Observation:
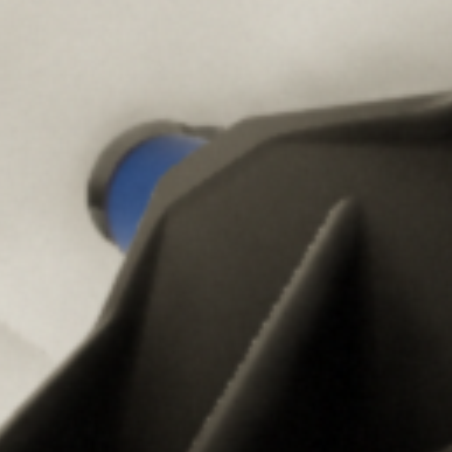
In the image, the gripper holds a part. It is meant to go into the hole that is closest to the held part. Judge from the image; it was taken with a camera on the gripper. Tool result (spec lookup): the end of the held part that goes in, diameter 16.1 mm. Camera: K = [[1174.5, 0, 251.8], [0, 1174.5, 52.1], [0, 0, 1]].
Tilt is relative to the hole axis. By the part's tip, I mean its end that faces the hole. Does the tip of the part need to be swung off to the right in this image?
Yes.

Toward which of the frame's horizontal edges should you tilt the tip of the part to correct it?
Toward the top edge

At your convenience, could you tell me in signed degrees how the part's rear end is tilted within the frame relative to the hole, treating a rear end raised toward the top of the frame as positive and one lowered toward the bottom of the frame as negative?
+13°

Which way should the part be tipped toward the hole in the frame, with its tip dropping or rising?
rising
